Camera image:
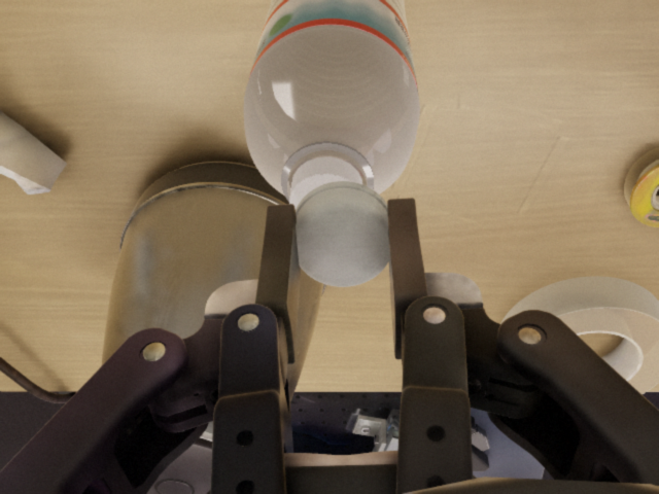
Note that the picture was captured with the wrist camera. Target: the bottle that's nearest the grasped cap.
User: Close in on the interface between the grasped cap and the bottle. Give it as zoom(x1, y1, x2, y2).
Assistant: zoom(250, 120, 420, 290)
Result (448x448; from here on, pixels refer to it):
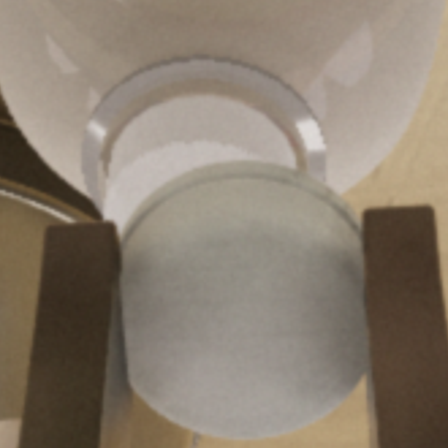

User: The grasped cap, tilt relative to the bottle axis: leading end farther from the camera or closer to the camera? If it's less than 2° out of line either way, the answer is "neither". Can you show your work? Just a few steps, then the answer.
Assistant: Leading end at (244, 278)
10 mm back along its center line: (243, 328)
If it were straight, that would be at (242, 340)
The difference has a component of 11.7 px closer to the camera
At about 7.38 px/mm, that's 11.7 / 7.38 = 1.6 mm
Its rear end leans asin(1.6 / 10) = 9° that way, so its leading end points farther from the camera
Answer: Farther

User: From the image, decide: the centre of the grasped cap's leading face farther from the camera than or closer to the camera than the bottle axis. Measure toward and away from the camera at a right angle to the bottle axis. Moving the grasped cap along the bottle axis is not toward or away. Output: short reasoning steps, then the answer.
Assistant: Leading end at (244, 278), bottle at (200, 221)
Gap along the axis ≈ 13.7 mm
Pushed straight on, it lands at (246, 200)
Its miss has a component of 23.3 px closer to the camera
Scale that way ≈ 7.06 px/mm
Offset = 23.3 / 7.06 = 3.3 mm
Answer: Closer

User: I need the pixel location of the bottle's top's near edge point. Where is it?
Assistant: (203, 140)
